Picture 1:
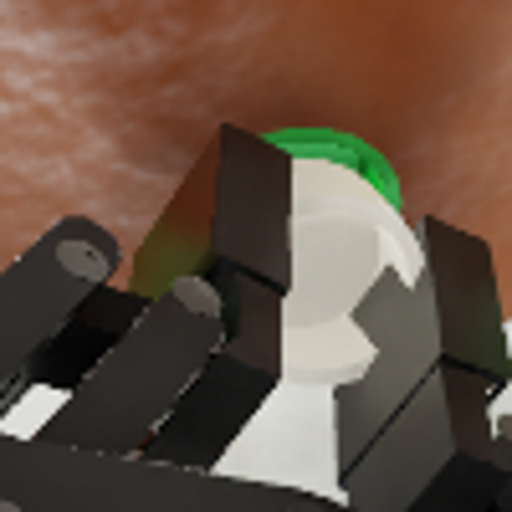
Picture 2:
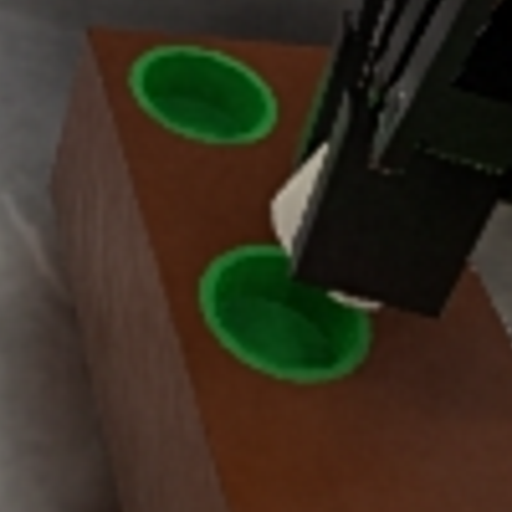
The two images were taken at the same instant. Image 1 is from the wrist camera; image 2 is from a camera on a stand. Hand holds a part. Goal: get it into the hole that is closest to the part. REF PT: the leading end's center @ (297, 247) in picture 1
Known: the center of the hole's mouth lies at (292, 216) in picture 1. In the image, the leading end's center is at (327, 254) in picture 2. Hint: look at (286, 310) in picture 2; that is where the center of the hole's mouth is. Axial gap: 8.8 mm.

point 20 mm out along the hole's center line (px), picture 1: (327, 345)
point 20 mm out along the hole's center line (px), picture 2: (341, 195)
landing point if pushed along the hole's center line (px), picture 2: (304, 301)
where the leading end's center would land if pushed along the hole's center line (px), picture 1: (283, 193)
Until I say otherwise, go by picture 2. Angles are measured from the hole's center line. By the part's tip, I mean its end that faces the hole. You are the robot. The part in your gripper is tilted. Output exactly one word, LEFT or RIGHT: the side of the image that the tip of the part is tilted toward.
LEFT
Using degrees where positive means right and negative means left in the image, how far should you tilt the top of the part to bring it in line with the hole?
-17°
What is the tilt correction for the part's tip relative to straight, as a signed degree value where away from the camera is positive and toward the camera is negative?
+14°
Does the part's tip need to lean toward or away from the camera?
It needs to lean away from the camera.
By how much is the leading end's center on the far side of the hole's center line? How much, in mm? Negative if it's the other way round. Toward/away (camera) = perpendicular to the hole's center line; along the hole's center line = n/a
2.9
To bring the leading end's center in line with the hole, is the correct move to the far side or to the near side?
near side
